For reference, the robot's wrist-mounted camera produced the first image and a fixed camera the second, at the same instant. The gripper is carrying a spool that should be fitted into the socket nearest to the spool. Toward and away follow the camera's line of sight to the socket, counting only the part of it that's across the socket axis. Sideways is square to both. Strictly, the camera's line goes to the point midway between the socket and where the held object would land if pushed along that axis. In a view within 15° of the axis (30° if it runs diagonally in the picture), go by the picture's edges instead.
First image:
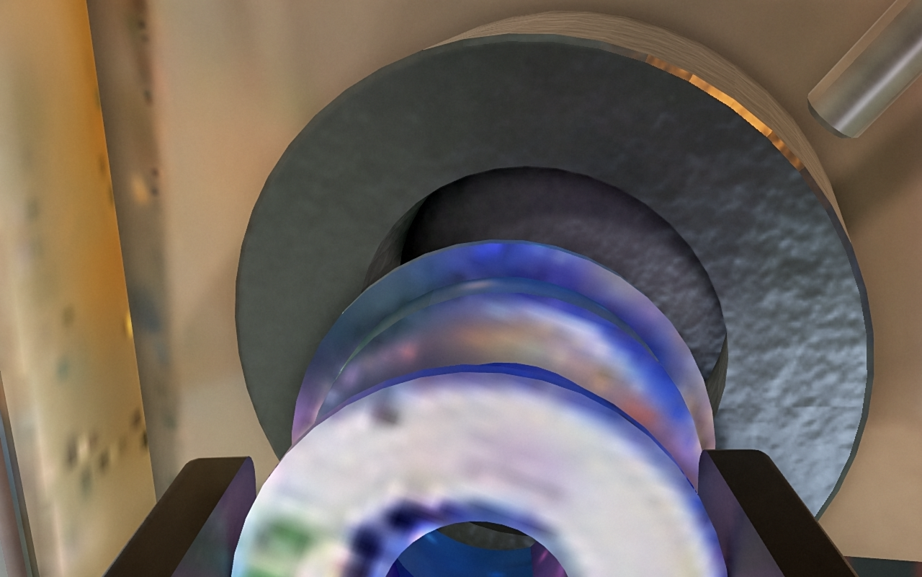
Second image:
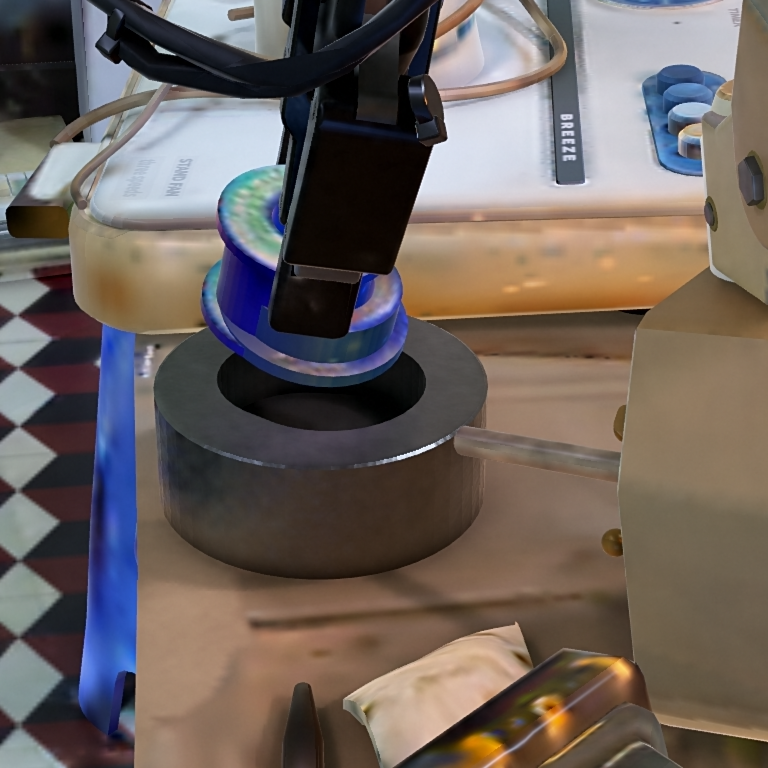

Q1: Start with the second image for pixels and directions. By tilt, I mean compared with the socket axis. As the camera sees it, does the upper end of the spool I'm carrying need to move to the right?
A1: No

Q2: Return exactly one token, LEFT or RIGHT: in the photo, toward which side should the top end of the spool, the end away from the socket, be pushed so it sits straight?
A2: LEFT

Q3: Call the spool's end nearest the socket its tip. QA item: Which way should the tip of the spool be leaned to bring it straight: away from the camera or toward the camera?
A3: The tip should be leaned 13° toward the camera.

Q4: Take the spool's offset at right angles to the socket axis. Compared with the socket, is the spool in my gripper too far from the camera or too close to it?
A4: It's too far from the camera.

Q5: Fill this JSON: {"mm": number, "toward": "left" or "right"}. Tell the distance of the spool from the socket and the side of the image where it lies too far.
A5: {"mm": 5.1, "toward": "left"}

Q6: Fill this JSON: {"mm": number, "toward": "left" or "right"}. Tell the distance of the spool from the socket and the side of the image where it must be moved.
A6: {"mm": 5.1, "toward": "right"}
